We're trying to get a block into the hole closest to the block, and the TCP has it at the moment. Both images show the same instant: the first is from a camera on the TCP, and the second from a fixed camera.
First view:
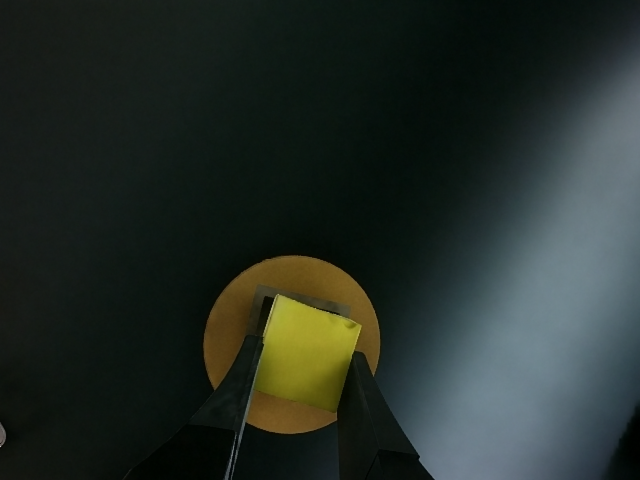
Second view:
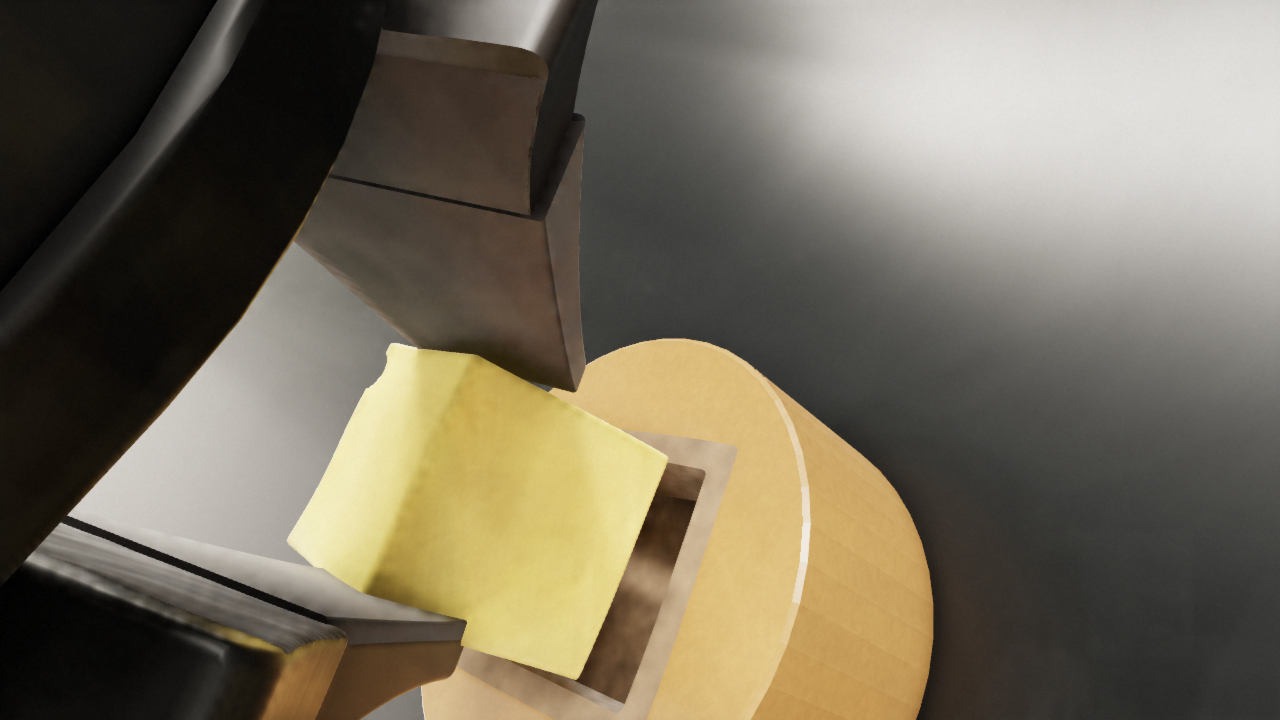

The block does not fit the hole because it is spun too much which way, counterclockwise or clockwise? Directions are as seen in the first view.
clockwise

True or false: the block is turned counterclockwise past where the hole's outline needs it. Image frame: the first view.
False

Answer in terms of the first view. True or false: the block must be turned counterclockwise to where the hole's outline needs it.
True

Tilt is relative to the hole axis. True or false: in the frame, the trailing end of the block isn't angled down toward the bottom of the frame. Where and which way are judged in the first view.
True

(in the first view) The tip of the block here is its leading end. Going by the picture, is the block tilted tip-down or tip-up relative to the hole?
tip-down

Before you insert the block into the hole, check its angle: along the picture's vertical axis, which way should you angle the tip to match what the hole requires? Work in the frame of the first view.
Up

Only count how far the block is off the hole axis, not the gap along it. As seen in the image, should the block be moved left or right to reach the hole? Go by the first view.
Left

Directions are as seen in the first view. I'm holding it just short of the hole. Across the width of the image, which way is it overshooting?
To the right.

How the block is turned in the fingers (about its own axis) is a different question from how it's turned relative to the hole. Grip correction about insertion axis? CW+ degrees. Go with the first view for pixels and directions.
-6°

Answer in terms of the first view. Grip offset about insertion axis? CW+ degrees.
+6°

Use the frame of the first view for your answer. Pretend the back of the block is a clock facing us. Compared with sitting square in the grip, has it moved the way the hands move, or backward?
It has moved the way the hands move, 6°.
